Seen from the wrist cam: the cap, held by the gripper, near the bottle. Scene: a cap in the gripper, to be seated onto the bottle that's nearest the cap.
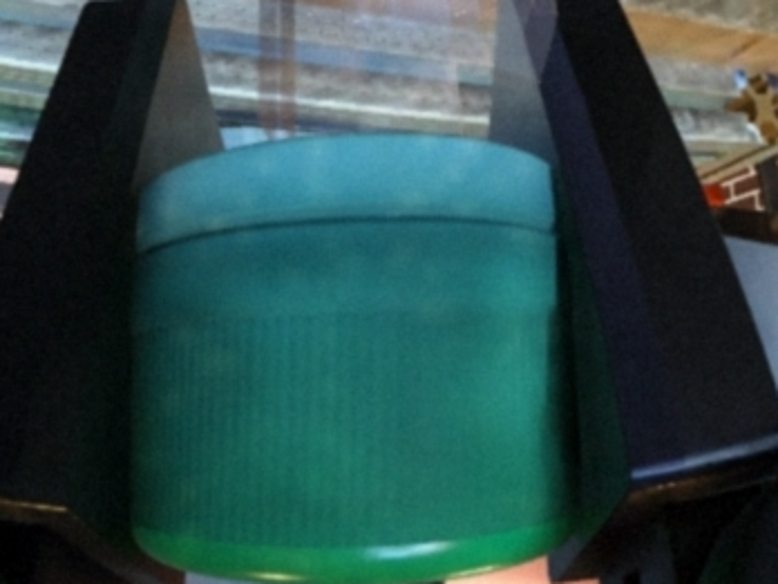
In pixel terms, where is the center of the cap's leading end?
(351, 211)

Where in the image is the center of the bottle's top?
(415, 131)

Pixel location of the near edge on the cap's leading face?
(335, 129)

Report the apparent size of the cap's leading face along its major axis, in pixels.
427 px

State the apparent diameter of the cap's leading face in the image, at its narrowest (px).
130 px

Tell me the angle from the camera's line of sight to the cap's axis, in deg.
73 deg

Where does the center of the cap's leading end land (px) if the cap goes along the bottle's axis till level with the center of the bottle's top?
(348, 126)

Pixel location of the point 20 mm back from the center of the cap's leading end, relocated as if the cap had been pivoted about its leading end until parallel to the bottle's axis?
(355, 542)

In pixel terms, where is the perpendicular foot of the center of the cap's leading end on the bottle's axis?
(420, 213)

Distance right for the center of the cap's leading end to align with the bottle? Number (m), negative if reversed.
0.004

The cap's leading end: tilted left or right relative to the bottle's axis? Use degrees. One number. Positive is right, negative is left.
0

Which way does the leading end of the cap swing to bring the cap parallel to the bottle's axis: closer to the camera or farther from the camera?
closer

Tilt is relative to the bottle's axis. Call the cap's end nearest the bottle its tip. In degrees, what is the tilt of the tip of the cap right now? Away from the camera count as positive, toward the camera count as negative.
+3°

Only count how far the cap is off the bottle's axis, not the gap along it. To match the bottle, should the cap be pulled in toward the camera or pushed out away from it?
Pushed out

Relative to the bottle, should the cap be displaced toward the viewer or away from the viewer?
Away from the viewer
